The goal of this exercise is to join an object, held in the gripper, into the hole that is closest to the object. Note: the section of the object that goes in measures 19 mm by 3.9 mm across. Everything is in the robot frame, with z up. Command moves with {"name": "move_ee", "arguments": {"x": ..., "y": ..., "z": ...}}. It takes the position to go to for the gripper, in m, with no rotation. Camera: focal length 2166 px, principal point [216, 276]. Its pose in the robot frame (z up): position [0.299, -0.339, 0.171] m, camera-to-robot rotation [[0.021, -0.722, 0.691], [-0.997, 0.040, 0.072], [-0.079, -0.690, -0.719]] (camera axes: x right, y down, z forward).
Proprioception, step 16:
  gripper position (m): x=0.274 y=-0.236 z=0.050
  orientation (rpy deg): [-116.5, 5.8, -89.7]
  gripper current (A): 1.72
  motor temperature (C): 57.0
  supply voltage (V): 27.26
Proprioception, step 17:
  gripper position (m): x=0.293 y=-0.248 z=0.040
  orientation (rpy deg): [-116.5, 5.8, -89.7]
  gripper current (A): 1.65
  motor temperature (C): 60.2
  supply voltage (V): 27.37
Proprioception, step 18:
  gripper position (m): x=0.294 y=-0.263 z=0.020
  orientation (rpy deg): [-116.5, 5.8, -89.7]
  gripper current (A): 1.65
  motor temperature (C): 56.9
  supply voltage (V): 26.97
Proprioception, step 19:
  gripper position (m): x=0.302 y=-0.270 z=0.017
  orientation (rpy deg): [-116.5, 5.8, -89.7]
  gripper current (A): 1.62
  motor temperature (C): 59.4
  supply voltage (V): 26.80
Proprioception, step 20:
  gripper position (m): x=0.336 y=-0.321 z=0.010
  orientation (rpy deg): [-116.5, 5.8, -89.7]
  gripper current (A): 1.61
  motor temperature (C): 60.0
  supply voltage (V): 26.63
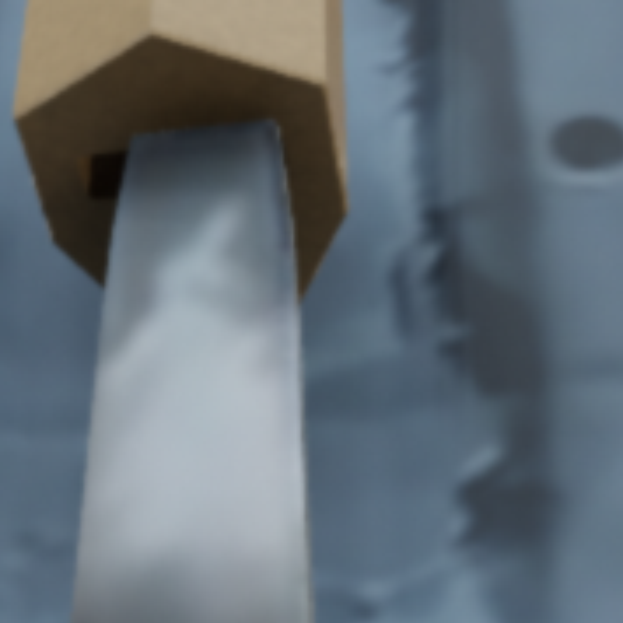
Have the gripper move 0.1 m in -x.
{"name": "move_ee", "arguments": {"x": 0.236, "y": -0.321, "z": 0.010}}

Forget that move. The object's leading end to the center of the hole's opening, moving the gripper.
{"name": "move_ee", "arguments": {"x": 0.337, "y": -0.318, "z": 0.005}}
